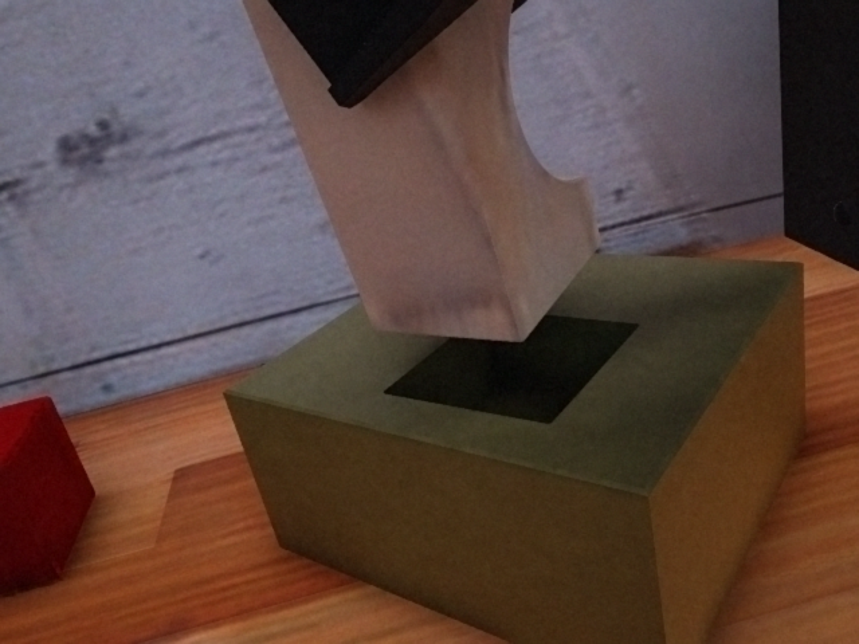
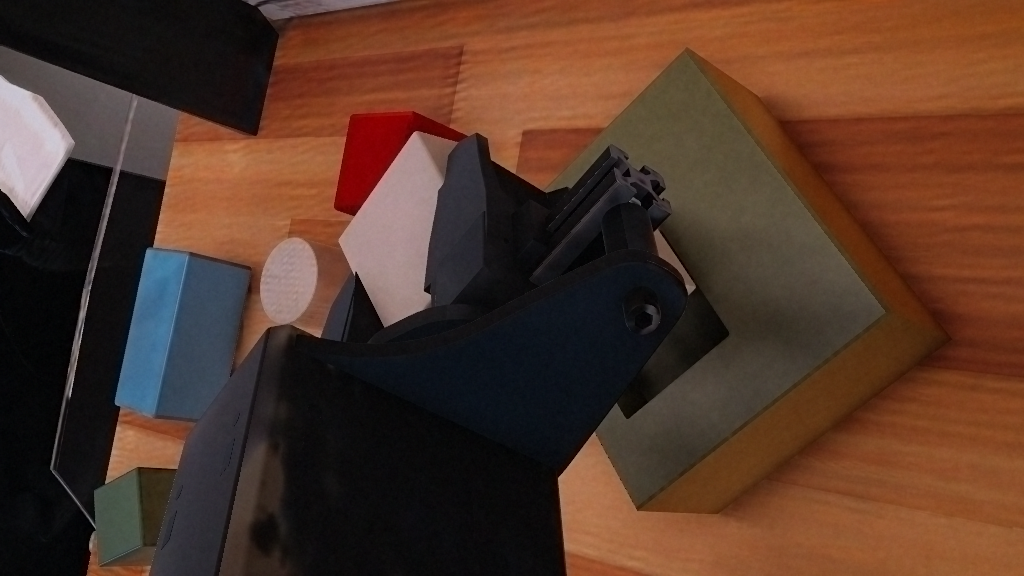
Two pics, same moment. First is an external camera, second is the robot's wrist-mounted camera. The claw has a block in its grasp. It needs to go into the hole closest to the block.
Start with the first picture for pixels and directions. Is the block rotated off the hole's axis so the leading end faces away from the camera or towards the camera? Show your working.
If it were straight, the block would be seen about 68° from end-on
It's seen about 62° from end-on
Its tail end leans 68 - 62 = 6° towards the camera, so its leading end points away from the camera
=> away

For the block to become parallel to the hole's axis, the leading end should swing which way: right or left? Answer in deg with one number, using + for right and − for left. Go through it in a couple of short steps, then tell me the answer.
Leading end at x=488, y=288
30 mm back along its center line: x=436, y=122
If it were straight, that would be at x=454, y=113
The difference has a component of 19.2 px left
At about 6.52 px/mm, that's 19.2 / 6.52 = 2.9 mm
Its tail end leans asin(2.9 / 30) = 6° that way, so its leading end points right
=> -6

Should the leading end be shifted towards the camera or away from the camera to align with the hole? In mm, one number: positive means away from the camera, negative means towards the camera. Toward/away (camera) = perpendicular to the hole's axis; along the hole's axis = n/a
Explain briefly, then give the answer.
The first picture: leading end at x=488, y=288, hole at x=512, y=358
The second picture: leading end at x=622, y=283, hole at x=642, y=324
Let g be the gap along the axis, d the offset away from the first picture's camera, and s the offset to the right in the first picture
s ≈ -1.7 mm
In the first picture it looks 12.4 mm out along the axis: 0.89 g + 0.46 d = 12.4
In the second picture it looks -7.6 mm across the axis (down is positive): -1.0 d + 0.02 s = -7.6
Solving: g = 10.0 mm, d = 7.6 mm
=> -7.6

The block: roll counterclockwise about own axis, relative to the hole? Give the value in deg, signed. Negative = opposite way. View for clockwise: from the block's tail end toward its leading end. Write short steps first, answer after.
Across its leading end, its midline runs from x=421, y=285 to x=565, y=292
Matched to the hole, that would run from x=422, y=284 to x=564, y=293
So it's rolled about 1° counterclockwise
=> 1

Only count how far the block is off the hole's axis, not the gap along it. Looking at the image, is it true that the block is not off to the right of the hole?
Yes

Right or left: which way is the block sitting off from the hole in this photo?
left

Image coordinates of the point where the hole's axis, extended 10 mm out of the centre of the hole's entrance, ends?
x=502, y=304

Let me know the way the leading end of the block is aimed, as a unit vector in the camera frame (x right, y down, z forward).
[0.30, 0.82, 0.48]

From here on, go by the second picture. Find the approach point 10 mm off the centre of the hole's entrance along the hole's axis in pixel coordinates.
x=618, y=317

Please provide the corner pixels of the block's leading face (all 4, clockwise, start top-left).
x=633, y=190, x=698, y=286, x=611, y=377, x=555, y=280

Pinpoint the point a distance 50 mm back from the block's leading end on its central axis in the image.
x=452, y=255

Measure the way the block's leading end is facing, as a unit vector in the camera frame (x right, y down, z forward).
[0.72, 0.11, 0.68]

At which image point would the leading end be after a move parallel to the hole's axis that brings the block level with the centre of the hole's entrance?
x=646, y=291

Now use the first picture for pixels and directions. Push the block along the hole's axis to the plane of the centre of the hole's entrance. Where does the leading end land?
x=498, y=340

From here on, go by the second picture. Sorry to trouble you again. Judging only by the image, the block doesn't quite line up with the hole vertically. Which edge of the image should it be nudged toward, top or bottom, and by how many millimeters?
Bottom, 7.5 mm

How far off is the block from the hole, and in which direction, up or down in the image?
7.5 mm up
